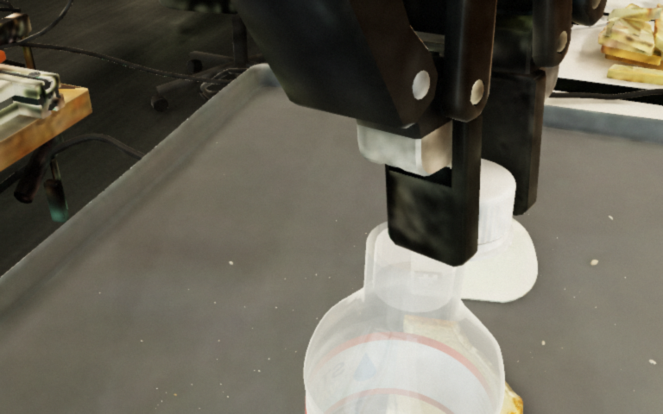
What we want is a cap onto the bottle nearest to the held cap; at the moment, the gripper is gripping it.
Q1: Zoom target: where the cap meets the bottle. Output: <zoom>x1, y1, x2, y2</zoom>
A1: <zoom>310, 90, 590, 370</zoom>
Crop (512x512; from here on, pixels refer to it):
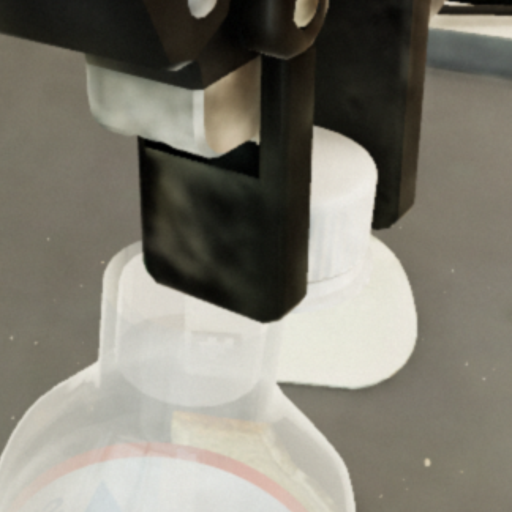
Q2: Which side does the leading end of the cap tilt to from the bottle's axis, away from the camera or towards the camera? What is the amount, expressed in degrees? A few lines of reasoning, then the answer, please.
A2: Leading end at (273, 260)
10 mm back along its center line: (278, 200)
If it were straight, that would be at (282, 202)
The difference has a component of 1.3 px away from the camera
At about 3.81 px/mm, that's 1.3 / 3.81 = 0.3 mm
Its tail end leans asin(0.3 / 10) = 2° that way, so its leading end points towards the camera
Final answer: Towards, 2°
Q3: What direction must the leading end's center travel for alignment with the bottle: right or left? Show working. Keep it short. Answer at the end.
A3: Leading end at (273, 260), bottle at (196, 285)
Gap along the axis ≈ 4.7 mm
Pushed straight on, it lands at (269, 287)
Its miss has a component of 73.2 px right
Scale that way ≈ 7.0 px/mm
Offset = 73.2 / 7.0 = 10.5 mm
Final answer: Left
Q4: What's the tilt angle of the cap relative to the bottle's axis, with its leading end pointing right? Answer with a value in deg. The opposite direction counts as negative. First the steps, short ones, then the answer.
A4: Leading end at (273, 260)
10 mm back along its center line: (278, 200)
If it were straight, that would be at (282, 202)
The difference has a component of 4.4 px left
At about 7.37 px/mm, that's 4.4 / 7.37 = 0.6 mm
Its tail end leans asin(0.6 / 10) = 3° that way, so its leading end points right
Final answer: 3
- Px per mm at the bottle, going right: 7.0
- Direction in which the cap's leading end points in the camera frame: [0.03, 0.86, 0.51]
